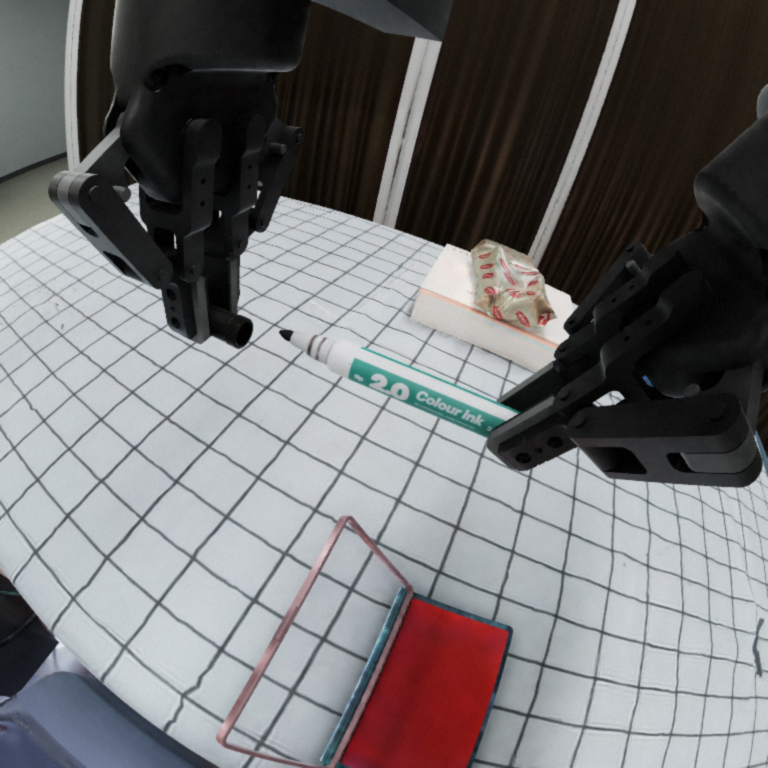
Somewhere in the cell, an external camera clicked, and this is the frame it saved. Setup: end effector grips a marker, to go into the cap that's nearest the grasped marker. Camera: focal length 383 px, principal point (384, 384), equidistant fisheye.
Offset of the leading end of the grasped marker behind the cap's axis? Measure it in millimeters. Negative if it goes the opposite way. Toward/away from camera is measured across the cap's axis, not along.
1
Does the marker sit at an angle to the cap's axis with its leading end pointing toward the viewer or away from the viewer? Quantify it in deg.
2 degrees toward
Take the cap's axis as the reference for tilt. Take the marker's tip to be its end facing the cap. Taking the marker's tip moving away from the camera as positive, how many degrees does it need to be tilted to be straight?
2°
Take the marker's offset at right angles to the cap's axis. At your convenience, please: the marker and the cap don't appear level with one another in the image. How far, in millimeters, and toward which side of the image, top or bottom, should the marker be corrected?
Toward the bottom, 8 mm
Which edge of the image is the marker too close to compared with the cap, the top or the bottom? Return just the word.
top
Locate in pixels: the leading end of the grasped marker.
(279, 331)
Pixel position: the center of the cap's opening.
(244, 334)
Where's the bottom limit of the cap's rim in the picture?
(239, 346)
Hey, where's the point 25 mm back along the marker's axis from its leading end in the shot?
(325, 350)
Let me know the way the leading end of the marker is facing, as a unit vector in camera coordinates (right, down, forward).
[-0.92, -0.38, 0.12]
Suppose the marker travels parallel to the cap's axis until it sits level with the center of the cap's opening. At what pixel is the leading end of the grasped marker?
(251, 320)
